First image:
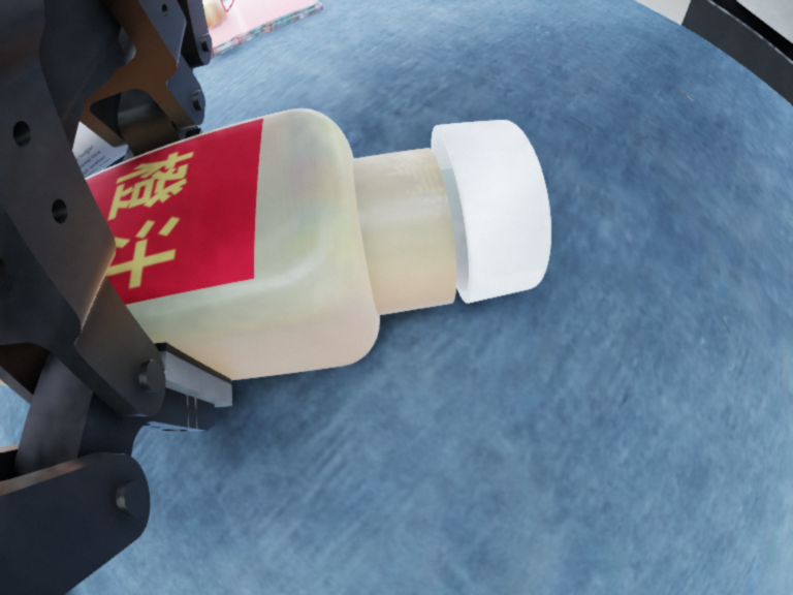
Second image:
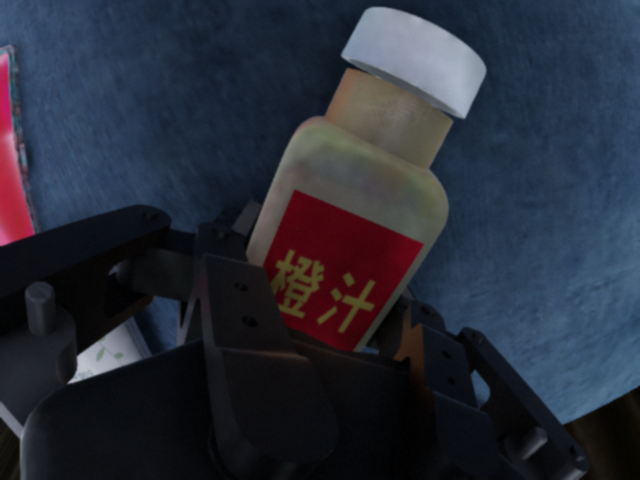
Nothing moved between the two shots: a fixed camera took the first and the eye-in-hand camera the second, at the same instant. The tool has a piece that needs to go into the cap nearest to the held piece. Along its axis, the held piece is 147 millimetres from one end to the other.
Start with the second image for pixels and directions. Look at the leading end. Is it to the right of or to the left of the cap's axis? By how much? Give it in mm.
0.3 mm right
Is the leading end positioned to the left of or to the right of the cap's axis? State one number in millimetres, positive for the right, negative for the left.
0.3
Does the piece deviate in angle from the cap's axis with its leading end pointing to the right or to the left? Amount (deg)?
1° left
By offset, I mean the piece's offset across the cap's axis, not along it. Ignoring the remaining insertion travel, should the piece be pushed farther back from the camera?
No.
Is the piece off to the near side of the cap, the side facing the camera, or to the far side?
far
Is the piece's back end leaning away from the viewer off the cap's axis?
no
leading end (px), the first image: (438, 225)
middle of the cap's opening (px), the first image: (449, 214)
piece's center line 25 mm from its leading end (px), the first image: (327, 243)
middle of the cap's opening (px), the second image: (403, 85)
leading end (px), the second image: (400, 94)
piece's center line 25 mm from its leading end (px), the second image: (364, 167)
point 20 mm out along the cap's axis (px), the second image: (373, 145)
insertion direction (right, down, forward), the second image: [0.40, -0.80, -0.45]
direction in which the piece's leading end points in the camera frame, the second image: [0.40, -0.82, -0.41]
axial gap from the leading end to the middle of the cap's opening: 2.7 mm
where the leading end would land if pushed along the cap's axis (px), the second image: (404, 86)
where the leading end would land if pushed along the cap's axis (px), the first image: (449, 223)
